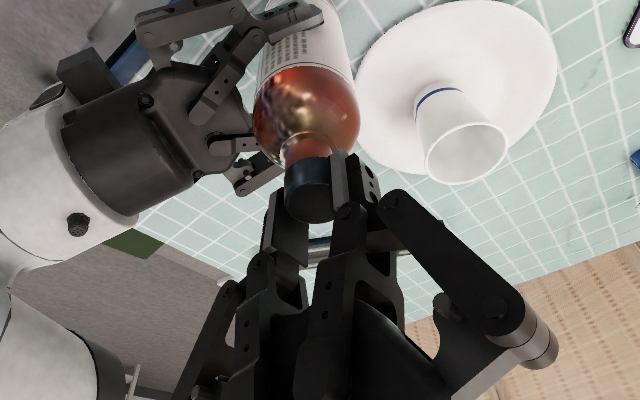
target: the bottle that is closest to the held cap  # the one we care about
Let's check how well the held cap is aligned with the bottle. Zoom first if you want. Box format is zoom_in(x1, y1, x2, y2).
zoom_in(260, 120, 370, 230)
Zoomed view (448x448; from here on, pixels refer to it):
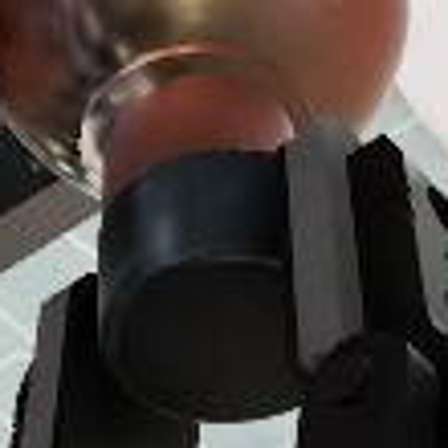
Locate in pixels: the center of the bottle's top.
(203, 225)
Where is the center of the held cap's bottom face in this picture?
(225, 243)
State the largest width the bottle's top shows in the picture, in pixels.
202 px
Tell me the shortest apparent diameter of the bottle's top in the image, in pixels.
145 px
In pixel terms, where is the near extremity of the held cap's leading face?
(220, 146)
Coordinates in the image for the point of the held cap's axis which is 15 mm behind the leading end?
(233, 337)
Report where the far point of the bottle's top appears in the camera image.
(208, 295)
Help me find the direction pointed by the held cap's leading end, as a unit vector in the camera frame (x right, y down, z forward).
[-0.07, -0.74, 0.67]
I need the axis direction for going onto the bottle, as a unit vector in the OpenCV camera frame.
[-0.06, -0.74, 0.67]
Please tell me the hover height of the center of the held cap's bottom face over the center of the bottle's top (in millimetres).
6.5 mm
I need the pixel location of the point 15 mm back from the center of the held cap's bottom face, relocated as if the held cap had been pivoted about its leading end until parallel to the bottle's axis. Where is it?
(232, 337)
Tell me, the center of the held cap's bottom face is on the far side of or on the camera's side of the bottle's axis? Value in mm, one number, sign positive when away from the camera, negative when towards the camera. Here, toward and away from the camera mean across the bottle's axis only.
-3.0
